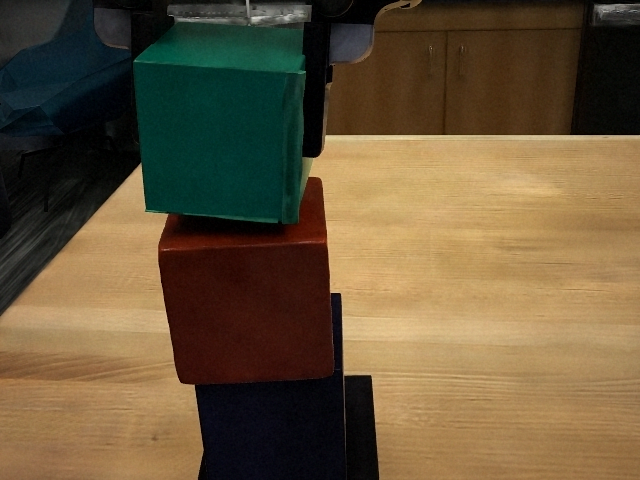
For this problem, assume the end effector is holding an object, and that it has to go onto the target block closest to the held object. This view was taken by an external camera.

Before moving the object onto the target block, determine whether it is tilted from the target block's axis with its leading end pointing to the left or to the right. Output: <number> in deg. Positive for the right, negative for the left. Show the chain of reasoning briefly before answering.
Leading end at (235, 186)
30 mm back along its center line: (233, 94)
If it were straight, that would be at (226, 92)
The difference has a component of 6.6 px to the right
At about 3.4 px/mm, that's 6.6 / 3.4 = 1.9 mm
Its back end leans asin(1.9 / 30) = 4° that way, so its leading end points to the left
Answer: -4
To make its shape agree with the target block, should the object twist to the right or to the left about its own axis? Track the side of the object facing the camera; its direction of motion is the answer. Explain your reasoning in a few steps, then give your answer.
Across its leading end, its midline runs from (165, 181) to (307, 191)
Matched to the target block, that would run from (163, 185) to (307, 187)
So it's rolled about 8° to the left
Answer: Right
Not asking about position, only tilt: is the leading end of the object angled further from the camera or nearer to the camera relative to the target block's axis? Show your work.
If it were straight, the object would be seen about 68° from end-on
It's seen about 64° from end-on
Its back end leans 68 - 64 = 4° nearer to the camera, so its leading end points further from the camera
Answer: Further
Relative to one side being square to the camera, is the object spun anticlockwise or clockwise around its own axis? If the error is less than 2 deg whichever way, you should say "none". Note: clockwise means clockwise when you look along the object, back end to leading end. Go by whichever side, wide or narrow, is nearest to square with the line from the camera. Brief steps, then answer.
Across its leading end, its midline runs from (165, 181) to (307, 191)
Square to the camera, that would run from (162, 187) to (307, 184)
So it's rolled about 12° clockwise
Answer: Clockwise
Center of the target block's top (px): (246, 208)
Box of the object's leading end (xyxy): [143, 152, 315, 226]
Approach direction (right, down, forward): [0.04, 0.89, 0.45]
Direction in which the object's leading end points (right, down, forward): [-0.03, 0.87, 0.50]
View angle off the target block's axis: 66 deg
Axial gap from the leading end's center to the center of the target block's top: 7.6 mm
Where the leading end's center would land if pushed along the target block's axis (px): (238, 208)
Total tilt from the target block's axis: 5 deg
